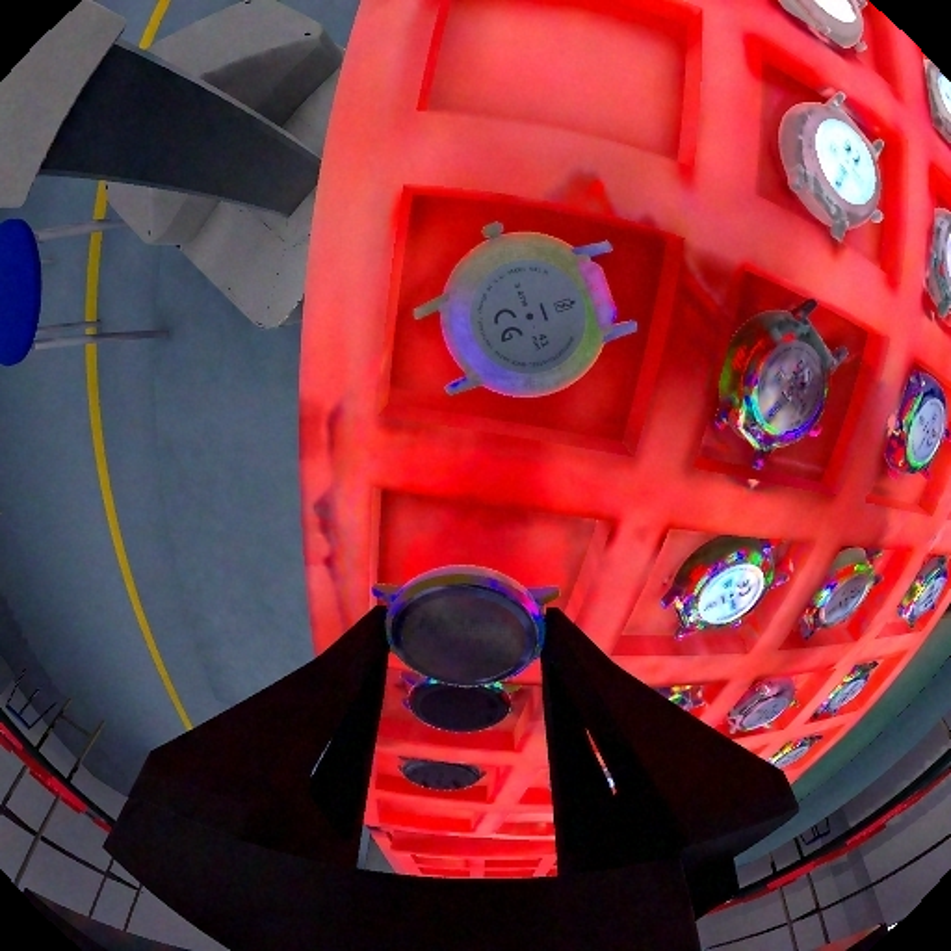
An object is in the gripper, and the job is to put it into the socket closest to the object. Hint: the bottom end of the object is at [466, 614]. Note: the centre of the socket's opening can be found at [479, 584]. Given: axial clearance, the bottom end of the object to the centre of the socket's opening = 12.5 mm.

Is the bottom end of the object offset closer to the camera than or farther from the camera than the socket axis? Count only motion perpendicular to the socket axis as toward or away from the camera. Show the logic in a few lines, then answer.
Leading end at [466, 614], socket at [479, 584]
Gap along the axis ≈ 12.5 mm
Pushed straight in, it lands at [468, 586]
Its miss has a component of 2.8 px farther from the camera
Scale that way ≈ 2.49 px/mm
Offset = 2.8 / 2.49 = 1.1 mm
Answer: farther
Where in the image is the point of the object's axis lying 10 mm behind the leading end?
[464, 639]
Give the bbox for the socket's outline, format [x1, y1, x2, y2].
[368, 485, 613, 654]
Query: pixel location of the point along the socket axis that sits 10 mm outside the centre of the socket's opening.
[478, 606]
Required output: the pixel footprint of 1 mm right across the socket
3.3
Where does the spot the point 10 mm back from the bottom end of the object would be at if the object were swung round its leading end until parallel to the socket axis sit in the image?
[464, 640]
